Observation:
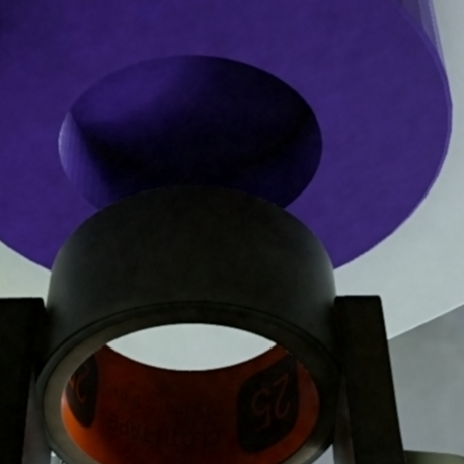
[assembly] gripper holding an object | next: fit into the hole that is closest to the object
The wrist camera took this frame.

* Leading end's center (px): (192, 293)
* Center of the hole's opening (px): (190, 153)
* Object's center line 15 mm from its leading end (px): (192, 361)
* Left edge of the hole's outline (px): (59, 153)
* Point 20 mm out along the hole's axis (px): (190, 239)
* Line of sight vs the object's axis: 44°
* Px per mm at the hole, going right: 5.5
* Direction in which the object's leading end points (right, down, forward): [0.00, -0.70, 0.71]
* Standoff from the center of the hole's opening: 31.6 mm
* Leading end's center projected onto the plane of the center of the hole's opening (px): (192, 153)
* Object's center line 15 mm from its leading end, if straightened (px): (191, 371)

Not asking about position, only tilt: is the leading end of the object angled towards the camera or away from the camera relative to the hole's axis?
Away

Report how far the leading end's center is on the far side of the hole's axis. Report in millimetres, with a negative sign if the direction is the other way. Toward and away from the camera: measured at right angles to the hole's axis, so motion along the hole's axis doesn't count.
-0.2
